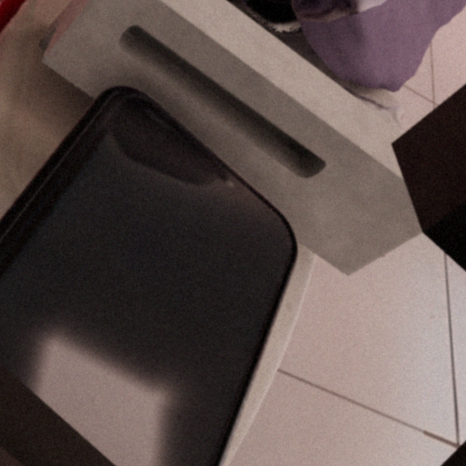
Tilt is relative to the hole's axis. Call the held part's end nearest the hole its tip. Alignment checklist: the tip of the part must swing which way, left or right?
left
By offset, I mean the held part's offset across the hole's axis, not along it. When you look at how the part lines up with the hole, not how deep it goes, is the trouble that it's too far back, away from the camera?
Yes
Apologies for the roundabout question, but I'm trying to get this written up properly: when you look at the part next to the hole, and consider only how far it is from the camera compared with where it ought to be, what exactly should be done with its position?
Move it closer to the camera
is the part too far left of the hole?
yes
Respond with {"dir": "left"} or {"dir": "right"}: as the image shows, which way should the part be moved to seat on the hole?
{"dir": "right"}
